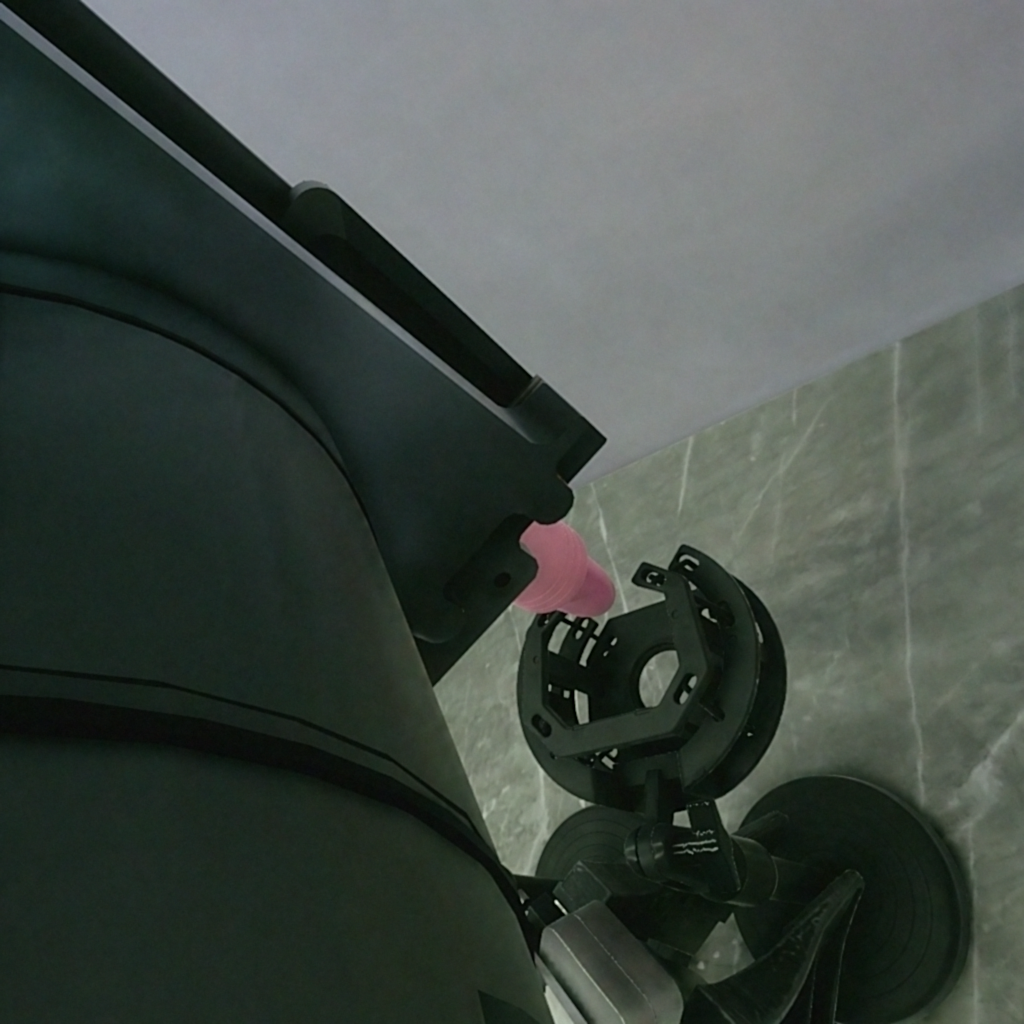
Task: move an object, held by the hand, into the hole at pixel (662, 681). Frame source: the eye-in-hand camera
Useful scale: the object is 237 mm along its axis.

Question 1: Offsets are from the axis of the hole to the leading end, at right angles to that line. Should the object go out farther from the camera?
No
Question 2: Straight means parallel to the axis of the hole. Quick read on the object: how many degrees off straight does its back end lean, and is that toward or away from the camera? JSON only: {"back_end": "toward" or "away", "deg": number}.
{"back_end": "toward", "deg": 7}
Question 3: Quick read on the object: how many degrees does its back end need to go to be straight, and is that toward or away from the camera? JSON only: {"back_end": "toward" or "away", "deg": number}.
{"back_end": "away", "deg": 7}
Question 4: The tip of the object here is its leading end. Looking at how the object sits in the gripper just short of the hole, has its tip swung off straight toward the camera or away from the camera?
Its tip has swung 7° away from the camera.
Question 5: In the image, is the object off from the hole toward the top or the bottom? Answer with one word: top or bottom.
top
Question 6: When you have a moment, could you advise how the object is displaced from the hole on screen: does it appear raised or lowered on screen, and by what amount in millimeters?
Raised, 16 mm
